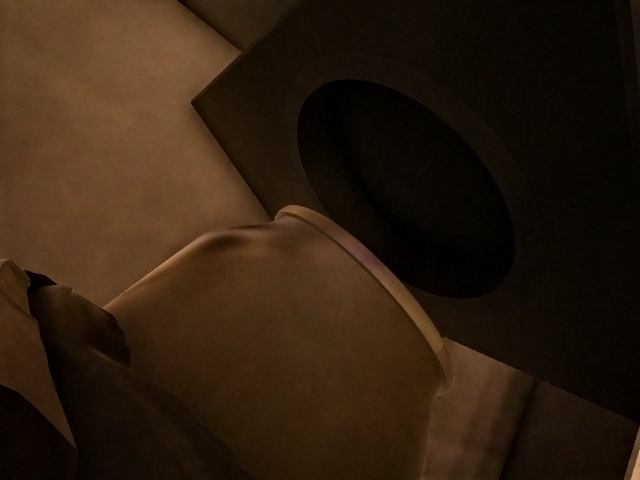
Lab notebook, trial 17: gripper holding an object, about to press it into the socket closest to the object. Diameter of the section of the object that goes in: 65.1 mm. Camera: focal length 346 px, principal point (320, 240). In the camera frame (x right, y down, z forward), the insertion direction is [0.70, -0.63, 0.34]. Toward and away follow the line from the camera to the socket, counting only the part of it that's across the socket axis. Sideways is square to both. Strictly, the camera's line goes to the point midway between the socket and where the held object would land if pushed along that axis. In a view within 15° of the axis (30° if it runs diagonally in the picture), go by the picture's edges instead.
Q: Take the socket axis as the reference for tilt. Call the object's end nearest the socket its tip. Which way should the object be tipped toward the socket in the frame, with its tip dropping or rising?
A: rising
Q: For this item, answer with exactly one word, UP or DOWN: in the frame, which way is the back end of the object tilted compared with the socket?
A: UP
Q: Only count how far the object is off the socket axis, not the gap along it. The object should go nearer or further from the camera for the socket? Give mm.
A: Further, 3.4 mm.
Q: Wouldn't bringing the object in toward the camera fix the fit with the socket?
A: No
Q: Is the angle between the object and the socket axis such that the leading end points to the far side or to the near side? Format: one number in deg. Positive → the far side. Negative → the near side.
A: -2
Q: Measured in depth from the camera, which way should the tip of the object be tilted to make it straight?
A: Away from the camera
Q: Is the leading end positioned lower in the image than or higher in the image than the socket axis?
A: Lower
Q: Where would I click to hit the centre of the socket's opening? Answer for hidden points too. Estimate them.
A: (385, 204)
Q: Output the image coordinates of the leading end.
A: (357, 296)
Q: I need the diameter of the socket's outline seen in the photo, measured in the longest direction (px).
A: 268
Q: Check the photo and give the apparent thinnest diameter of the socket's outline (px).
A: 152
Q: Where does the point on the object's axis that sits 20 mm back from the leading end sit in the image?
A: (293, 355)
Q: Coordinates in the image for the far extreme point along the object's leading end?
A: (336, 308)
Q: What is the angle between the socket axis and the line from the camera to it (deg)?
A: 59
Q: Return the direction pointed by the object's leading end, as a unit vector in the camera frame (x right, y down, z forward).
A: [0.73, -0.61, 0.29]
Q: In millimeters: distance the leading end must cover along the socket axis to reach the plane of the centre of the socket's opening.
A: 25.4 mm
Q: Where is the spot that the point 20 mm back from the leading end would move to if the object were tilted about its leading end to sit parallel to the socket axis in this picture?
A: (296, 358)
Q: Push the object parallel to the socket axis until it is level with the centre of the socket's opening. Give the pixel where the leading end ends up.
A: (420, 229)
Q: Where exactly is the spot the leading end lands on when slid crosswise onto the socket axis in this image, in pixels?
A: (321, 265)
